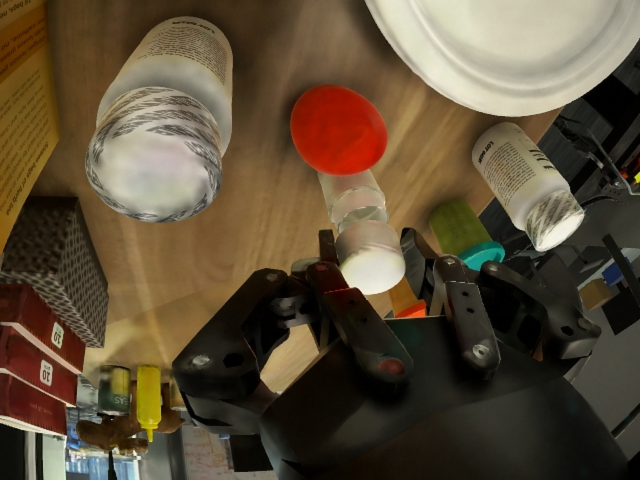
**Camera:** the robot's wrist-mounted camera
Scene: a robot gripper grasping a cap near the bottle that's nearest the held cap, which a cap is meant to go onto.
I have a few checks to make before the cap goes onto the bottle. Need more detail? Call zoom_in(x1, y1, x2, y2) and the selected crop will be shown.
zoom_in(280, 150, 430, 300)
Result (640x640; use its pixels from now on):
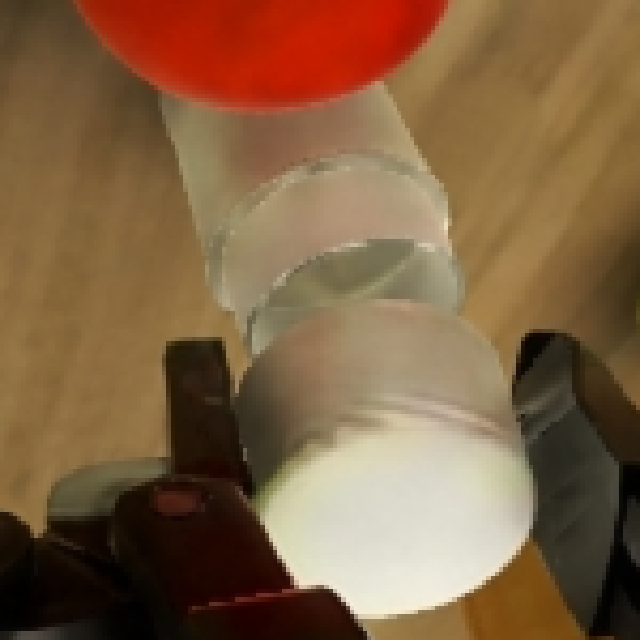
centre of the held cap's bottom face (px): (369, 406)
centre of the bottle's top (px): (356, 319)
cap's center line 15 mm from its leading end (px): (390, 499)
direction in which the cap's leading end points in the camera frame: [-0.06, -0.68, 0.73]
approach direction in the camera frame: [-0.20, -0.79, 0.59]
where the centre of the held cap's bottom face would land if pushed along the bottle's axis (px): (335, 309)
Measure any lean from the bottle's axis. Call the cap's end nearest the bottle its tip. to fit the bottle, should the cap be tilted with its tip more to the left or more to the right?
left
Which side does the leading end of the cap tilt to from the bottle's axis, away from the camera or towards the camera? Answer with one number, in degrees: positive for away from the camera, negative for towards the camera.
12.3
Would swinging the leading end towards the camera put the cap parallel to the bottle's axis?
yes
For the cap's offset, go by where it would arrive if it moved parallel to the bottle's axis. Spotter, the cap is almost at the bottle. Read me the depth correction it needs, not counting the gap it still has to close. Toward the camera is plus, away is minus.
-3 mm
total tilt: 13.1 degrees
